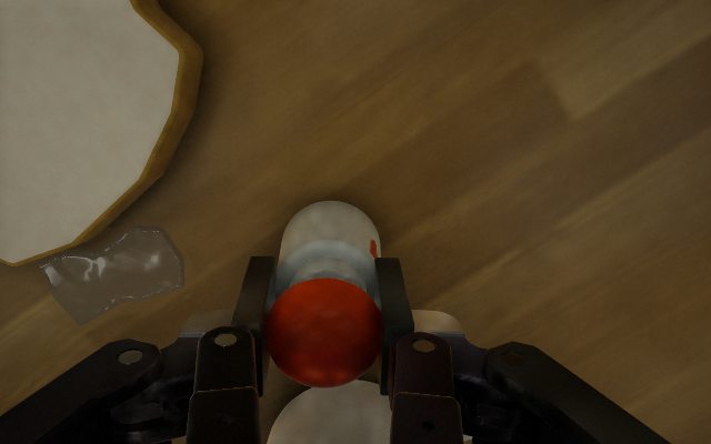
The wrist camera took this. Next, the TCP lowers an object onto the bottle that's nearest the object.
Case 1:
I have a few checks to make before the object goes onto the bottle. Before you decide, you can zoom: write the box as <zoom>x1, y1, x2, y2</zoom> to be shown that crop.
<zoom>200, 190, 400, 390</zoom>
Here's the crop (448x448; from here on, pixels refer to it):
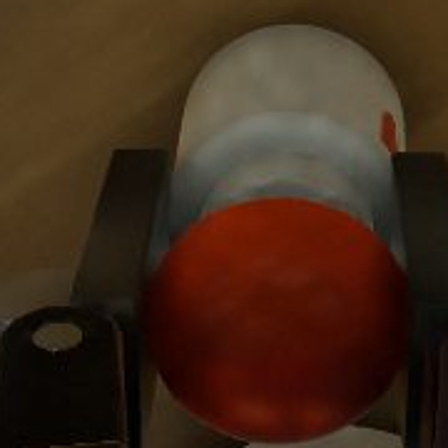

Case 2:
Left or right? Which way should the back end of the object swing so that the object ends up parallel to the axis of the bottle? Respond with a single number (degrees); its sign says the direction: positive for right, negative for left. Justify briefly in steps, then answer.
Leading end at (279, 306)
10 mm back along its center line: (278, 359)
If it were straight, that would be at (276, 347)
The difference has a component of 3.1 px right
At about 9.23 px/mm, that's 3.1 / 9.23 = 0.3 mm
Its back end leans asin(0.3 / 10) = 2° that way, so its leading end points left
Answer: -2

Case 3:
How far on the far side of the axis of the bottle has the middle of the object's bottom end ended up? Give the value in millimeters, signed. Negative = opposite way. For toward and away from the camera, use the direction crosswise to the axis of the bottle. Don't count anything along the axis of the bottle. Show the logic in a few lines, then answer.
Leading end at (279, 306), bottle at (283, 265)
Gap along the axis ≈ 6.0 mm
Pushed straight on, it lands at (281, 283)
Its miss has a component of 18.4 px to the far side
Scale that way ≈ 7.66 px/mm
Offset = 18.4 / 7.66 = 2.4 mm
Answer: 2.4

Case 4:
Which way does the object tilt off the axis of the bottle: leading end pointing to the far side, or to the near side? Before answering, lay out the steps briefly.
If it were straight, the object would be seen about 26° from end-on
It's seen about 35° from end-on
Its back end leans 35 - 26 = 9° to the far side, so its leading end points to the near side
Answer: Near side

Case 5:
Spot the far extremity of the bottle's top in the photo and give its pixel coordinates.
(277, 349)

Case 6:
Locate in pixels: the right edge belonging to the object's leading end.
(407, 312)

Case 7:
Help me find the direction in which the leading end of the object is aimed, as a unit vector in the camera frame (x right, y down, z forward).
[-0.04, -0.42, 0.91]
